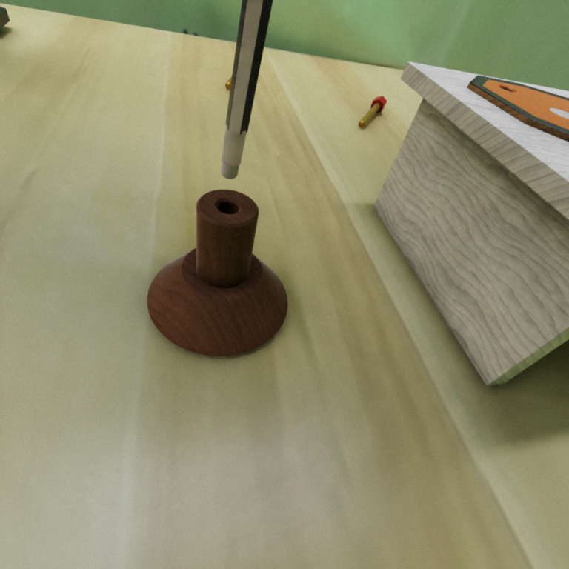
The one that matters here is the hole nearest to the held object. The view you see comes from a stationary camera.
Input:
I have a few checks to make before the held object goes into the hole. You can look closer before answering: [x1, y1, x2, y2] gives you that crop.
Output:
[160, 100, 300, 240]
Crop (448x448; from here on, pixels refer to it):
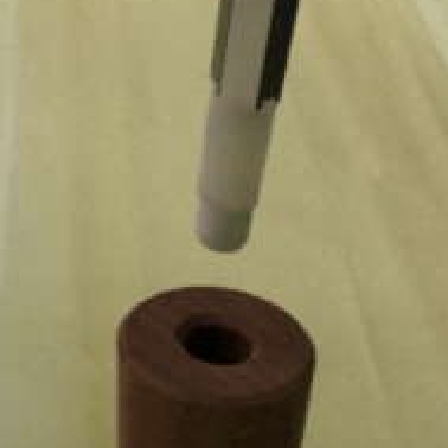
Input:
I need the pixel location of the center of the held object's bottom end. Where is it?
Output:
(220, 239)
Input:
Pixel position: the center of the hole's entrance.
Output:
(218, 338)
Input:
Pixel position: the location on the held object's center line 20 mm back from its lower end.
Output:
(244, 89)
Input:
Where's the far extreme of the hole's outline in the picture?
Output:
(220, 315)
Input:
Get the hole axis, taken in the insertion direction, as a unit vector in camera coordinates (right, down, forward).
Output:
[-0.19, 0.67, 0.72]
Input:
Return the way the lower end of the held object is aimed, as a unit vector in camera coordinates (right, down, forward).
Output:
[-0.26, 0.57, 0.78]
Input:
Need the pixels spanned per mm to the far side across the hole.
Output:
4.5
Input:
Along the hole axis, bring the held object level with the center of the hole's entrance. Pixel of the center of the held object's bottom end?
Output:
(213, 325)
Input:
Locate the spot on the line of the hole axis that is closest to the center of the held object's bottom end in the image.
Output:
(226, 251)
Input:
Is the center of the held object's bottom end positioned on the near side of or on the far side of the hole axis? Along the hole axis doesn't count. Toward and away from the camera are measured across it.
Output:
far side
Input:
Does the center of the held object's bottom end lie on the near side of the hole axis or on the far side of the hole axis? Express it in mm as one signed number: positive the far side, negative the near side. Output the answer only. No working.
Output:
+3
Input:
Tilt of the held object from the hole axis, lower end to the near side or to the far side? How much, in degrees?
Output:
far side, 7°
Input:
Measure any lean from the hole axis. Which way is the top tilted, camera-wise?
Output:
Toward the camera.
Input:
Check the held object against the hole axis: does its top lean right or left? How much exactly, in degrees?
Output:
right, 4°
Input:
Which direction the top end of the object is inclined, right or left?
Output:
It is inclined to the right.
